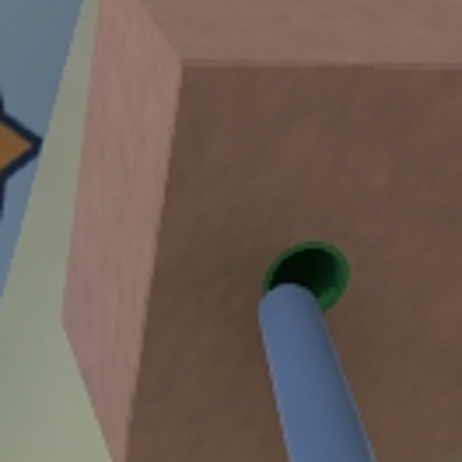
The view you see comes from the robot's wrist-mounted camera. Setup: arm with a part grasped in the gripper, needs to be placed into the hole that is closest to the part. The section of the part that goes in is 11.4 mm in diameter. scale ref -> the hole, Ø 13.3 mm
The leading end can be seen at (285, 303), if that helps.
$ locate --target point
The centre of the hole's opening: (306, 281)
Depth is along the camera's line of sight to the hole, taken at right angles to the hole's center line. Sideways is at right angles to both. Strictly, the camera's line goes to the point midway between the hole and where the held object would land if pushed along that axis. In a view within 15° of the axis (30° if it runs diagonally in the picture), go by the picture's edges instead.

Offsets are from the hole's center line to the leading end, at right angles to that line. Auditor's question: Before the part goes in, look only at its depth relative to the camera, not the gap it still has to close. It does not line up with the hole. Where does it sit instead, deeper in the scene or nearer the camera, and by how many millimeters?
Nearer the camera, 6.4 mm
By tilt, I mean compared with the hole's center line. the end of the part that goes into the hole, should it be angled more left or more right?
left
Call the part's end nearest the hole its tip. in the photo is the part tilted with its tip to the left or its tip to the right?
right
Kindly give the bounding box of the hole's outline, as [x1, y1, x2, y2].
[270, 248, 342, 313]
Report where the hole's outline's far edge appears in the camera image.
(322, 306)
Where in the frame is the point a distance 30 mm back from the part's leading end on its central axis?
(319, 417)
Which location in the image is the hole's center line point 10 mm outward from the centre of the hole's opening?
(327, 312)
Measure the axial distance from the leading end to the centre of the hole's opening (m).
0.0103 m
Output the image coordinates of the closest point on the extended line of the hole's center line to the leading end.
(327, 313)
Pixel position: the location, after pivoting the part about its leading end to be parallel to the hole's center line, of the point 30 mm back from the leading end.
(353, 412)
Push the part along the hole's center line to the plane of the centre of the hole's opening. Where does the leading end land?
(266, 271)
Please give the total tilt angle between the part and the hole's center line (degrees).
10 degrees
